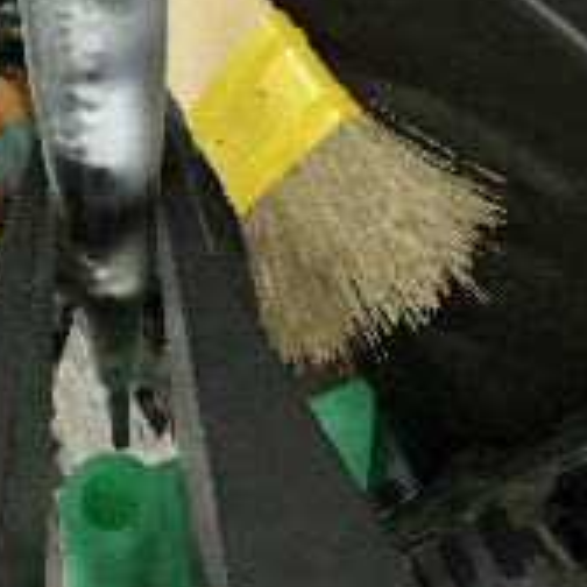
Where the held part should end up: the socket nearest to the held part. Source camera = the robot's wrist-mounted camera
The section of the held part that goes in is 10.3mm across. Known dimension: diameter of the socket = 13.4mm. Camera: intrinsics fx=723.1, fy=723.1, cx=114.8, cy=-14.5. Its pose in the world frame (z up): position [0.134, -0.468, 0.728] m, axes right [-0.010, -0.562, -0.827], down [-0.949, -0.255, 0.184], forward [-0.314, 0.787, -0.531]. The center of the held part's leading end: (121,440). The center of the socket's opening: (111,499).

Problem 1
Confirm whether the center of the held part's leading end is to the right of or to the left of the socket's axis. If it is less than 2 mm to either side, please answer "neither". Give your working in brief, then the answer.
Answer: Leading end at (121,440), socket at (111,499)
Gap along the axis ≈ 3.8 mm
Pushed straight in, it lands at (121,453)
Its miss has a component of 12.0 px to the right
Scale that way ≈ 4.57 px/mm
Offset = 12.0 / 4.57 = 2.6 mm
Final answer: Right

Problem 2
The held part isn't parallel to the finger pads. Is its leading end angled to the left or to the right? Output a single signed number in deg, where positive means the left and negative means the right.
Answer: -1

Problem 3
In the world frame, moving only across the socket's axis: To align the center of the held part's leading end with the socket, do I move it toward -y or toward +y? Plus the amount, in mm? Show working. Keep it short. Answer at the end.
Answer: Move to the right ≈ -2.6 mm, along [0.02, -0.53, -0.85]
Move away from the viewer ≈ -10.5 mm, along [-0.03, 0.85, -0.53]
y: -2.6 × -0.53 + -10.5 × 0.85 = -7.5 mm
Final answer: -y, 7.5 mm

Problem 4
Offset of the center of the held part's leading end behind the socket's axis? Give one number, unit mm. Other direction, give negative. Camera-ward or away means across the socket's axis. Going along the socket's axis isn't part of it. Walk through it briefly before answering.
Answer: Leading end at (121,440), socket at (111,499)
Gap along the axis ≈ 3.8 mm
Pushed straight in, it lands at (121,453)
Its miss has a component of 44.8 px away from the viewer
Scale that way ≈ 4.27 px/mm
Offset = 44.8 / 4.27 = 10.5 mm
Final answer: 10.5

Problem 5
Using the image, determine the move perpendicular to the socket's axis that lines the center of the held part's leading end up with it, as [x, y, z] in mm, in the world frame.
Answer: [0.3, -7.5, 7.8]

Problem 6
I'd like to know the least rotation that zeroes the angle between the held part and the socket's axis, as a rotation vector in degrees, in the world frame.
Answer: [0, 5, 6]

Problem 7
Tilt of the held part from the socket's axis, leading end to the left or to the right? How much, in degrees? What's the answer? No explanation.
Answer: Right, 1°

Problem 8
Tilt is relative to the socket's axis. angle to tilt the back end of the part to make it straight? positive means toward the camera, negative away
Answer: -8°

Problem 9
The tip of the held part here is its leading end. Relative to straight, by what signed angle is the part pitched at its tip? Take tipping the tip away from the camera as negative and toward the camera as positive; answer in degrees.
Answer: -8°

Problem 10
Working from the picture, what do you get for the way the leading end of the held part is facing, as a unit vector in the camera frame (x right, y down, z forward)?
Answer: [0.04, 0.91, 0.41]

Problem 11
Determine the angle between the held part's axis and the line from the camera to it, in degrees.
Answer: 34°
